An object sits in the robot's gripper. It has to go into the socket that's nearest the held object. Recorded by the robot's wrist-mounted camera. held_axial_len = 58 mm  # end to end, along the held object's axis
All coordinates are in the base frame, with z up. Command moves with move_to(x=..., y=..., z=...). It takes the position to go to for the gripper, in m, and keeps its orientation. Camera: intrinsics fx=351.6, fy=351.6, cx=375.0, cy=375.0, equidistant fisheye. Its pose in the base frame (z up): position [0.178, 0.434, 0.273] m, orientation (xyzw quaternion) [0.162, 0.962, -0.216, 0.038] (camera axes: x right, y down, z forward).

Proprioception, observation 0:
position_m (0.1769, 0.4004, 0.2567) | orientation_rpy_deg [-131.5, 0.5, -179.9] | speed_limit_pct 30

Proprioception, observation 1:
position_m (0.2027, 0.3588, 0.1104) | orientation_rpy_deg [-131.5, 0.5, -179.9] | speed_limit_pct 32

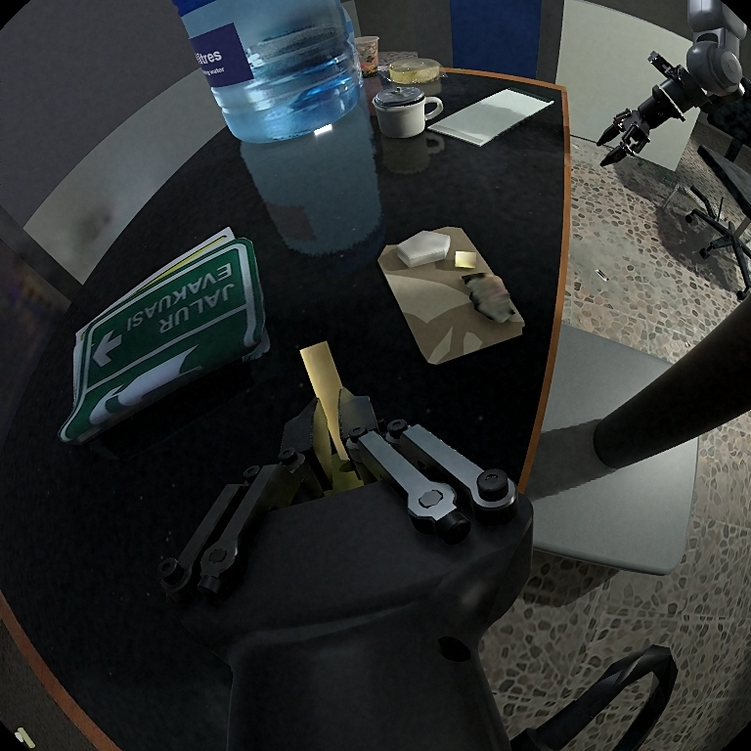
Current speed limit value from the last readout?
32%
